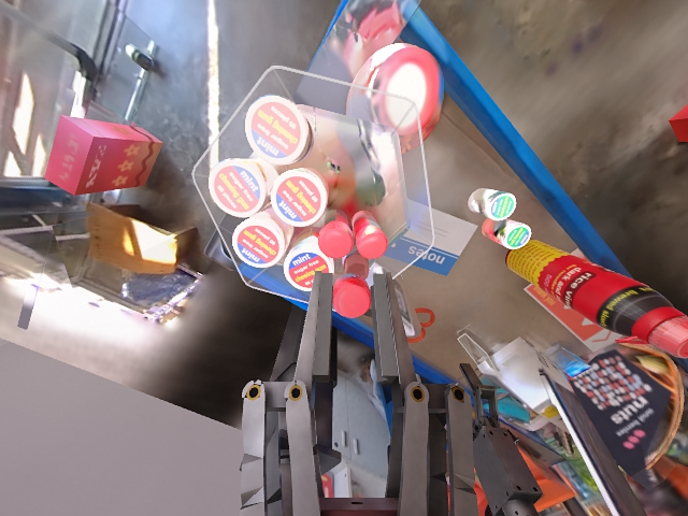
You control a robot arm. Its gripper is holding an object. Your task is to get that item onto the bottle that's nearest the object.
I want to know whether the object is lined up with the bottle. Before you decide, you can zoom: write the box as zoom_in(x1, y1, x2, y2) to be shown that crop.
zoom_in(290, 240, 400, 350)
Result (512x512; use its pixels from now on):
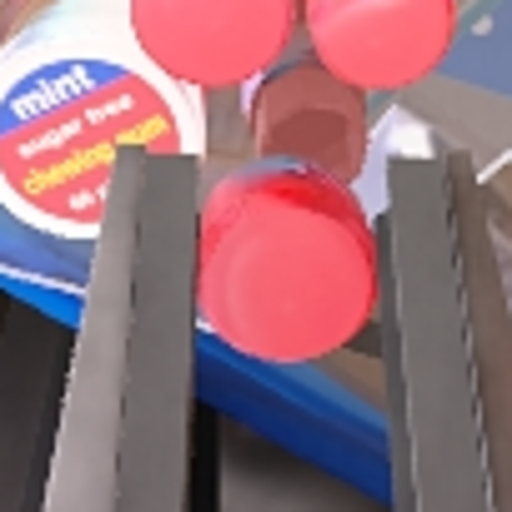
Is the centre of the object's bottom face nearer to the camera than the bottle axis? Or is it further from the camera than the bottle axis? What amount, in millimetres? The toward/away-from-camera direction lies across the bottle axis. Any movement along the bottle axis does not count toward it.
6.8 mm nearer
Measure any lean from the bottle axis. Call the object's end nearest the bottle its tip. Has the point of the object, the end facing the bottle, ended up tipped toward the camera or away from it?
Away from it
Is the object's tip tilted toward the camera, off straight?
No.
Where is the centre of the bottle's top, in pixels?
(314, 150)
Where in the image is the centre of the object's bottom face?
(282, 235)
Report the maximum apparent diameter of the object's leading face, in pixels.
170
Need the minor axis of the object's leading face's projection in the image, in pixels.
157
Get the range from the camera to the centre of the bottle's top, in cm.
21.5 cm
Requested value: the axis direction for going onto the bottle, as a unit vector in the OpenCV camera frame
[-0.03, -0.41, 0.91]
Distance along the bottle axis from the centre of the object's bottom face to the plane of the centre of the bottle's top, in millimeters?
41.2 mm
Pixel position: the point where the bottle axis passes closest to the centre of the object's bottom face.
(334, 262)
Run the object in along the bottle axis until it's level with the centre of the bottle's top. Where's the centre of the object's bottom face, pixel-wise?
(271, 127)
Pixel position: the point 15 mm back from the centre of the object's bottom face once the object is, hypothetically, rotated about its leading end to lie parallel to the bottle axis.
(287, 287)
